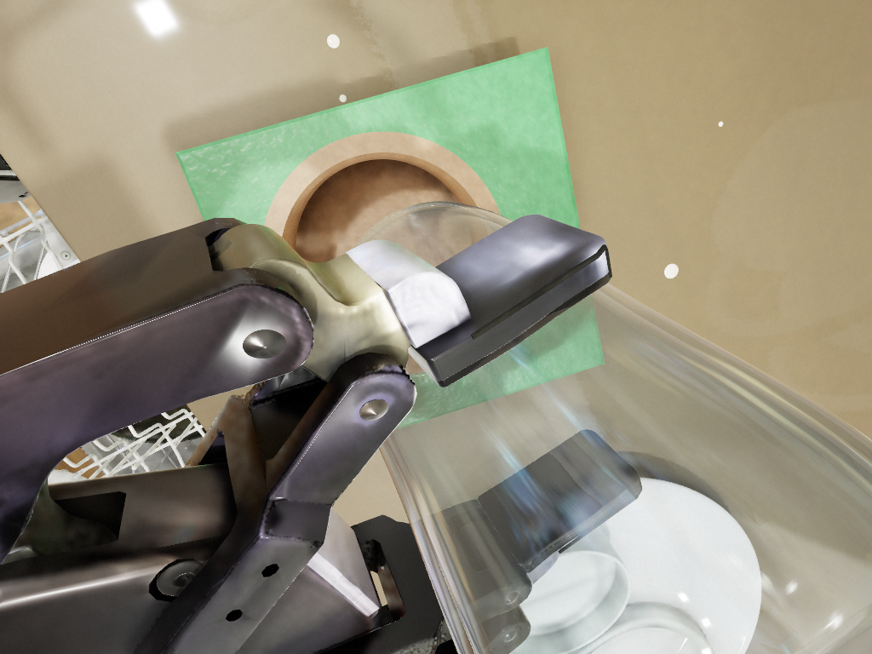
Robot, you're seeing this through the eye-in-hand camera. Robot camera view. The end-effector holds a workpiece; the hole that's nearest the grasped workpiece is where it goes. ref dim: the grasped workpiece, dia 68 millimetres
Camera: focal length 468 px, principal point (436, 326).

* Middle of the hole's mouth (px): (388, 263)
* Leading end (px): (429, 296)
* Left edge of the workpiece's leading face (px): (332, 312)
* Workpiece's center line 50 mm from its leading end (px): (505, 386)
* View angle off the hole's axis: 9°
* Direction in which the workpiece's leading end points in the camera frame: [-0.38, -0.48, 0.79]

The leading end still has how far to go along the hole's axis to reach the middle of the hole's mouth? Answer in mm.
Can't tell exactly when looking along the axis: roughly 6 to 23 mm. A side view would help.
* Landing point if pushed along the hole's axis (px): (425, 289)
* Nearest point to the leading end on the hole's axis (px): (389, 269)
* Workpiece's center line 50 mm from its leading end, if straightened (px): (455, 344)

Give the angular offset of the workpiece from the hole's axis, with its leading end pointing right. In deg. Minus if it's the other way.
-15

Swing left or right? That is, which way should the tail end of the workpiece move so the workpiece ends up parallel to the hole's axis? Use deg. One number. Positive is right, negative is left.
-15

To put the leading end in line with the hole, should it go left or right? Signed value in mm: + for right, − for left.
-12.5

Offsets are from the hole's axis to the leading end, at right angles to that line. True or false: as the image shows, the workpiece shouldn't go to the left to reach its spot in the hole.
False

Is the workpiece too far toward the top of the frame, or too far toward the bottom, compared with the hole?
Too far toward the bottom

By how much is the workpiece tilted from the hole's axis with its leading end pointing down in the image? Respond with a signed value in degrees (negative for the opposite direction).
-14
